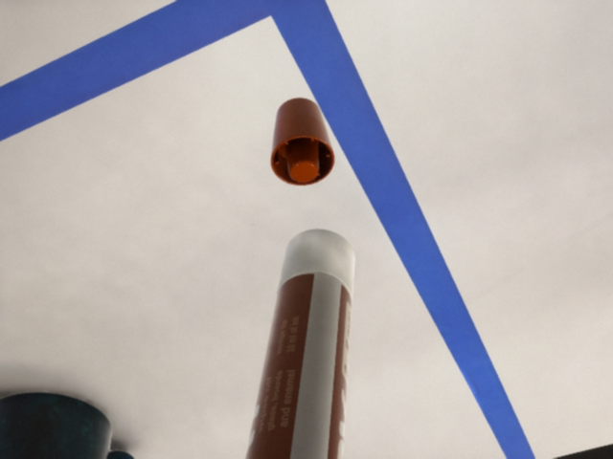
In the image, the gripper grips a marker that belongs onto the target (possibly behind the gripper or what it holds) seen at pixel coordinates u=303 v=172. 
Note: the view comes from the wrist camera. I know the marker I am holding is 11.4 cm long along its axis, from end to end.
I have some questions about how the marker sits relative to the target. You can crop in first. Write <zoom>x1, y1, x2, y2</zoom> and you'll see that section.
<zoom>200, 80, 490, 370</zoom>
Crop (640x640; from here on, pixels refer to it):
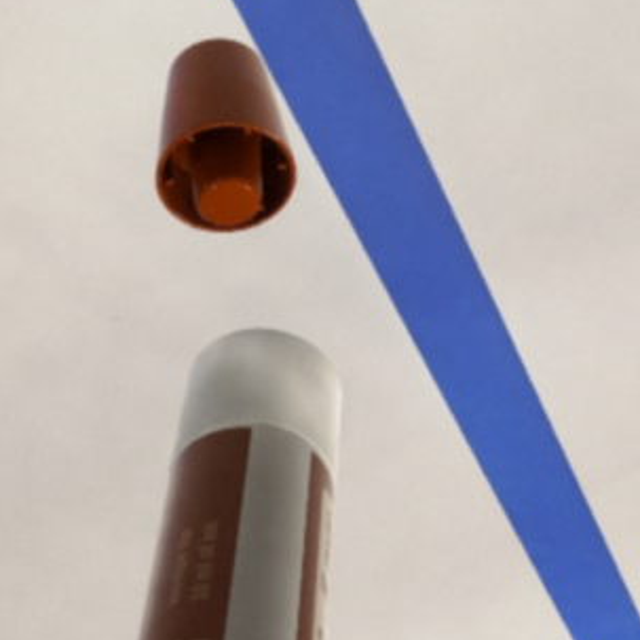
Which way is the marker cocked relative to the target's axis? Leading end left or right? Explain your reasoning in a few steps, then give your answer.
Leading end at (263, 389)
30 mm back along its center line: (239, 578)
If it were straight, that would be at (285, 609)
The difference has a component of 42.3 px left
At about 10.09 px/mm, that's 42.3 / 10.09 = 4.2 mm
Its tail end leans asin(4.2 / 30) = 8° that way, so its leading end points right
=> Right
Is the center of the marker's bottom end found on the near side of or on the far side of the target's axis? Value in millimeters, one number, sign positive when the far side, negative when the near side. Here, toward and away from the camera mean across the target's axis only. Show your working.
Leading end at (263, 389), target at (228, 204)
Gap along the axis ≈ 35.6 mm
Pushed straight on, it lands at (244, 191)
Its miss has a component of 11.7 px to the near side
Scale that way ≈ 5.84 px/mm
Offset = 11.7 / 5.84 = 2.0 mm
=> -2.0
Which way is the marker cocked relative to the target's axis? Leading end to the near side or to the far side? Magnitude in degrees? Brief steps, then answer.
If it were straight, the marker would be seen about 47° from end-on
It's seen about 38° from end-on
Its tail end leans 47 - 38 = 9° to the near side, so its leading end points to the far side
=> Far side, 9°
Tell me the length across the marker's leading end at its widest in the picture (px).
154 px
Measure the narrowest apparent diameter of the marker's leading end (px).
120 px
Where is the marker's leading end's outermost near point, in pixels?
(260, 326)
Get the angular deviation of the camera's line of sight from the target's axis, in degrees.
40°
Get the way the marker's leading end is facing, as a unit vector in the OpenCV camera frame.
[0.09, -0.58, 0.81]
